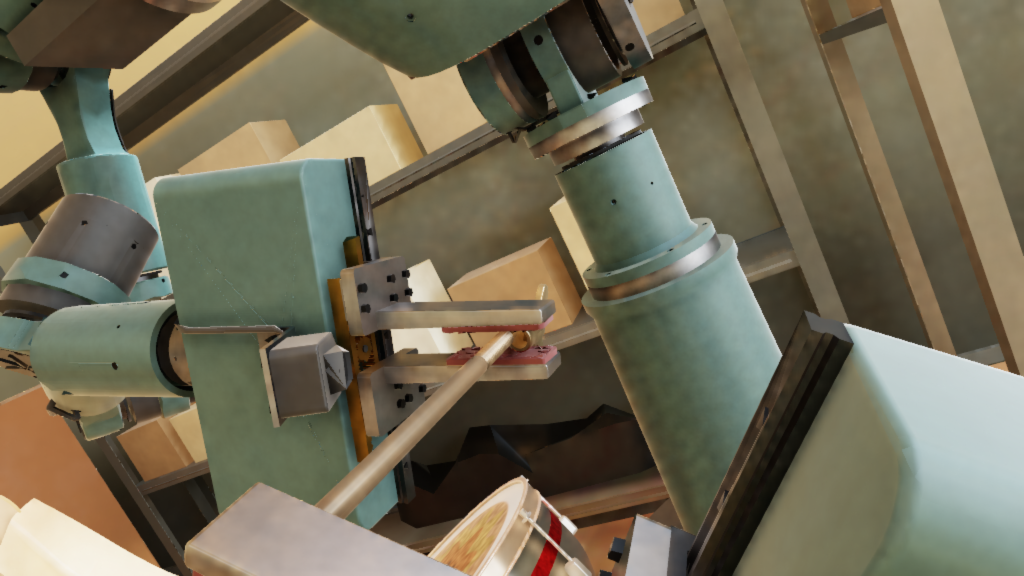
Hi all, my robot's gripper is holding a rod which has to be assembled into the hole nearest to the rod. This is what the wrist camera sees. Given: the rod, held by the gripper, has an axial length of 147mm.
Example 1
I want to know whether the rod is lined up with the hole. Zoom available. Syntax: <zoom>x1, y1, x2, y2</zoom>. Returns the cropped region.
<zoom>450, 290, 550, 390</zoom>
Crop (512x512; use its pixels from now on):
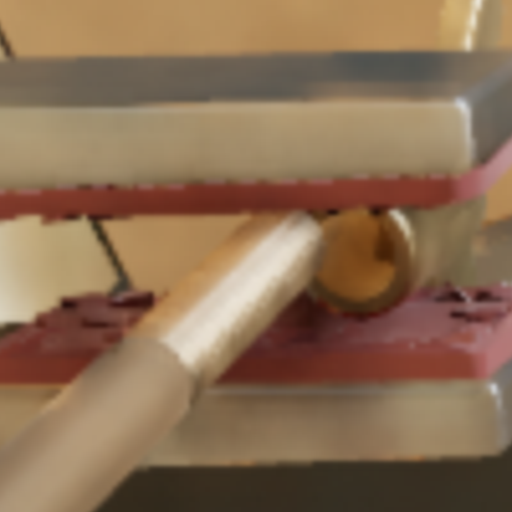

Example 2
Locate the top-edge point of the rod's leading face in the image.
(286, 199)

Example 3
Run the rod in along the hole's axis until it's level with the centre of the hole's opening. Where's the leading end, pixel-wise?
(293, 236)

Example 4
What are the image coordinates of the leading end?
(288, 240)

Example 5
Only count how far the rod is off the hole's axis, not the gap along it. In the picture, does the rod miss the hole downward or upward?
It misses upward in the picture.

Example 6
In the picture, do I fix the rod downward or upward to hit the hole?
Fix it downward in the picture.

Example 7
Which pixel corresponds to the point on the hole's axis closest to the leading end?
(348, 260)

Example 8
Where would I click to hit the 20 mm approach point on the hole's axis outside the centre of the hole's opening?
(257, 336)

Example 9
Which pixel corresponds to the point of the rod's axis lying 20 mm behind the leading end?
(181, 346)

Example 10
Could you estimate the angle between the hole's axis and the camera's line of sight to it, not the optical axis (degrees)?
25°

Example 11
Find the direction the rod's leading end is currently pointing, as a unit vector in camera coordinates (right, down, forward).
[0.34, -0.28, 0.90]

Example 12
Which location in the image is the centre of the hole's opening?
(353, 256)

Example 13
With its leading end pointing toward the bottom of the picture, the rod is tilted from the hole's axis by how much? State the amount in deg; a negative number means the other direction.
-5

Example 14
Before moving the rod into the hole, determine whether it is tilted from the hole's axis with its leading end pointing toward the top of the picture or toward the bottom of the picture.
Up
